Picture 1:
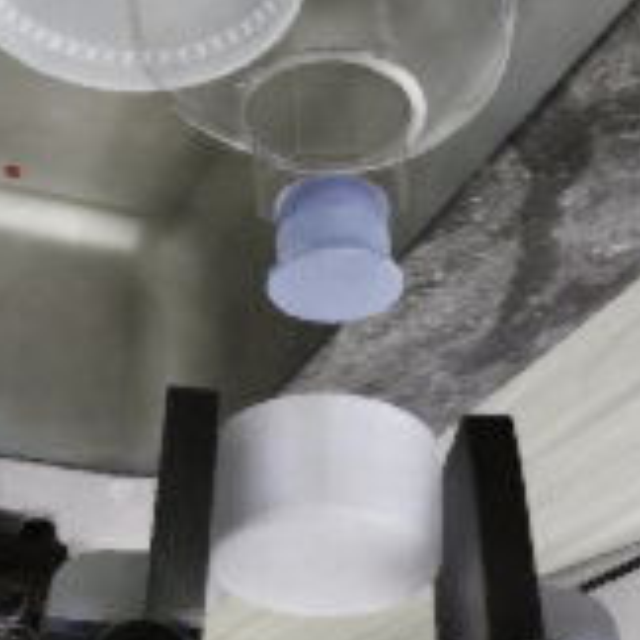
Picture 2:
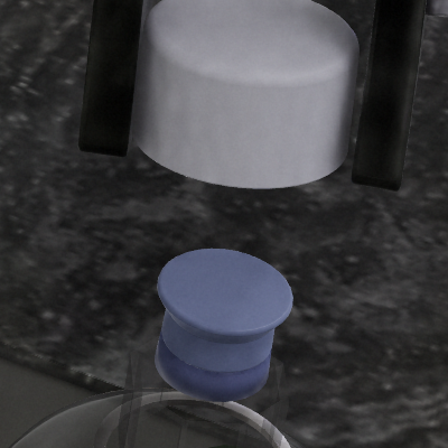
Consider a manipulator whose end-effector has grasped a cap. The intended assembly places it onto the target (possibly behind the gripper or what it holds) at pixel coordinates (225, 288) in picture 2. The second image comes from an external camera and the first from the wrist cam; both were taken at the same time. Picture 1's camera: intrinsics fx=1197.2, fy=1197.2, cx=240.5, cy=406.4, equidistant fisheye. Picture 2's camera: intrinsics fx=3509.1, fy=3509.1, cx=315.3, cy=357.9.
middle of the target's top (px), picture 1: (334, 289)
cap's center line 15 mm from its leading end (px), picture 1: (322, 553)
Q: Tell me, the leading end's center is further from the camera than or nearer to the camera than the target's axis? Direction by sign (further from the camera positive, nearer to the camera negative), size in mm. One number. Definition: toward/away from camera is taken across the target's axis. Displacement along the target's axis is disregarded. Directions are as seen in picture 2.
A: 0
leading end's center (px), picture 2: (239, 138)
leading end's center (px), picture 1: (324, 457)
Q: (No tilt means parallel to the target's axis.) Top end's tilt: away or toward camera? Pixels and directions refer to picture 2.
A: away
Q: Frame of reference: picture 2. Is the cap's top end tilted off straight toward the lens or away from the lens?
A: Away from the lens, 7.7 degrees.
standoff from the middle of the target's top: 27 mm
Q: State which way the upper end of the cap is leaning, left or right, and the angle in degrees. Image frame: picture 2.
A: Left, 3.1 degrees
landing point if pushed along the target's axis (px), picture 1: (321, 288)
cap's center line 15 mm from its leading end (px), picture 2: (250, 45)
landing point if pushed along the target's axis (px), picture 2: (212, 285)
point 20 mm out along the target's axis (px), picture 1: (338, 410)
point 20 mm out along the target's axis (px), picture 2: (245, 181)
